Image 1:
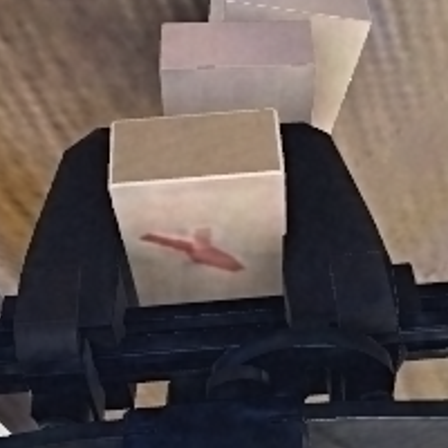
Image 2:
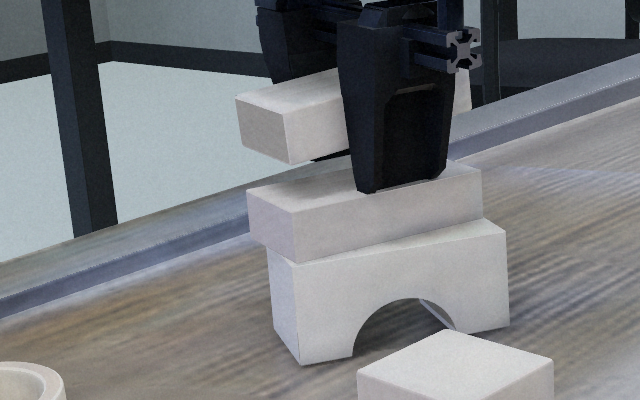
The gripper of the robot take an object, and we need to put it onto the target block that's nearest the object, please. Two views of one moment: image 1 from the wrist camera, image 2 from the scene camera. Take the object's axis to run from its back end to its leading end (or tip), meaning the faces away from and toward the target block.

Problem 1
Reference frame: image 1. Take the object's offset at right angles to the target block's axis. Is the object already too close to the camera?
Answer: Yes

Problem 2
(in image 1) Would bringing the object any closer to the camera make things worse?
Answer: Yes

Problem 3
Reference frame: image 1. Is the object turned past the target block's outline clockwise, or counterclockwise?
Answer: counterclockwise

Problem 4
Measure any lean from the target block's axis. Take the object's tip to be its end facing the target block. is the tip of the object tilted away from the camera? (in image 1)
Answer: no

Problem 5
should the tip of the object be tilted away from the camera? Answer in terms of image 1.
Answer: yes

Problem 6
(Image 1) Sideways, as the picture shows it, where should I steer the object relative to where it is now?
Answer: Further right

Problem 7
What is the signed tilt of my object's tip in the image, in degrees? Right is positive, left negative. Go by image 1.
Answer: -2°
